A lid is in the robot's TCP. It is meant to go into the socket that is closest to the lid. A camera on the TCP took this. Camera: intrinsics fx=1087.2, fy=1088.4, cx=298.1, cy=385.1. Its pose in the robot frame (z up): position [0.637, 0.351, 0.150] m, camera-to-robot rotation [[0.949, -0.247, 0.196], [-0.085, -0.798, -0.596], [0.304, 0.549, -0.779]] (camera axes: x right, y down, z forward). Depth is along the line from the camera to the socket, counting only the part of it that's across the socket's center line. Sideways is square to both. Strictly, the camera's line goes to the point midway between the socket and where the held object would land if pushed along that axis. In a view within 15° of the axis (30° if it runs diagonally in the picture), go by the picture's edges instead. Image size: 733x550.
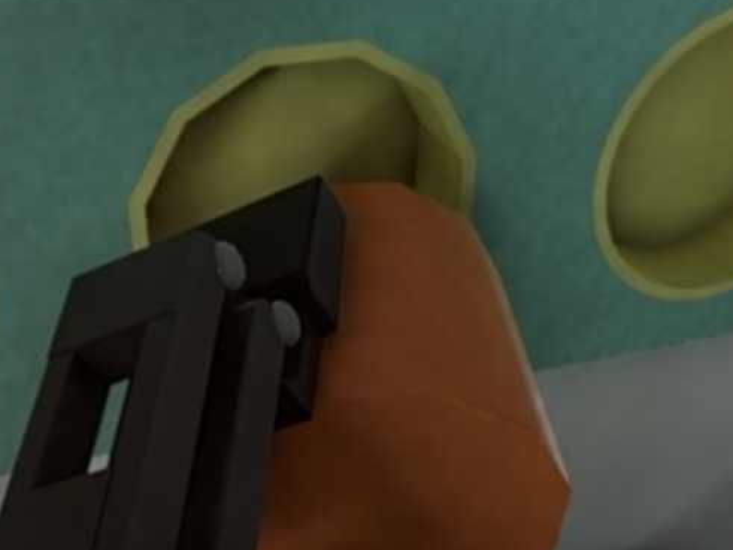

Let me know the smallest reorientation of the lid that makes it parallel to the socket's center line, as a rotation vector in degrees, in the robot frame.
[-6, 14, 0]

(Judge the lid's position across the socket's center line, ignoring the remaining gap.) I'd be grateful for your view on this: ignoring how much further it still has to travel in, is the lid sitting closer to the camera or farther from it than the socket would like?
farther

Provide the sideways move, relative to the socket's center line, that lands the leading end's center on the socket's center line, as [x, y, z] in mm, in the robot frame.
[-1.9, 10.7, 0.0]

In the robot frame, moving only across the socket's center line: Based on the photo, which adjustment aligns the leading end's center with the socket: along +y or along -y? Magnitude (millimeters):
+y, 10.7 mm

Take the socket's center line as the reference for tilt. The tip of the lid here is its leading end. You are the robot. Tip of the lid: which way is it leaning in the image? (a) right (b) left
a

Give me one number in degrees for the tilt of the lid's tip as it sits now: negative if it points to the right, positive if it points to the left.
-16°

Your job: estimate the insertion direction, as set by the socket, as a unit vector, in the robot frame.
[0.00, 0.00, -1.00]

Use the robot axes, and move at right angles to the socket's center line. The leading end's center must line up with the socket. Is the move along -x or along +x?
-x
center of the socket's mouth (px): (309, 222)
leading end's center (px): (345, 311)
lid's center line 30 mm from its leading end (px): (370, 468)
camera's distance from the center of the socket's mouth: 15.3 cm
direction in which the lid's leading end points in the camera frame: [-0.07, -0.68, 0.73]
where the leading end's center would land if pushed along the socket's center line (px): (327, 285)
